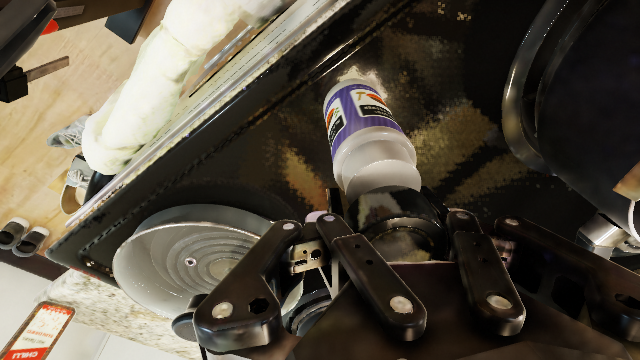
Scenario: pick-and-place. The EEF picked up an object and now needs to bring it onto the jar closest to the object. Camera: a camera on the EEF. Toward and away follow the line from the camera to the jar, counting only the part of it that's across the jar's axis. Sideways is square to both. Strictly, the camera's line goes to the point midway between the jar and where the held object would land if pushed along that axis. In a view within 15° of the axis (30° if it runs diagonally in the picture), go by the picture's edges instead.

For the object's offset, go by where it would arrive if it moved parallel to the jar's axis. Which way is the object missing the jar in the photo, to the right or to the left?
It's missing it to the left.

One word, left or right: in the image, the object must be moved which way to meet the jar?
right

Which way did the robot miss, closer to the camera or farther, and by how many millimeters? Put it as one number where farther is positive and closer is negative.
+11.6 mm

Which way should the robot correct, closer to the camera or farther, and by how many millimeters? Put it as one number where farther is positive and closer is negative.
-11.6 mm

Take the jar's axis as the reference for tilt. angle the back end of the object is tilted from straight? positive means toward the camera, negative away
+6°

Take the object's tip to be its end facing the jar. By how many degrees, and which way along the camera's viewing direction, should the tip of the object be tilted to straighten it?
6° toward the camera

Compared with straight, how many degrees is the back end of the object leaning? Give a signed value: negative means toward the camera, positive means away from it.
-6°
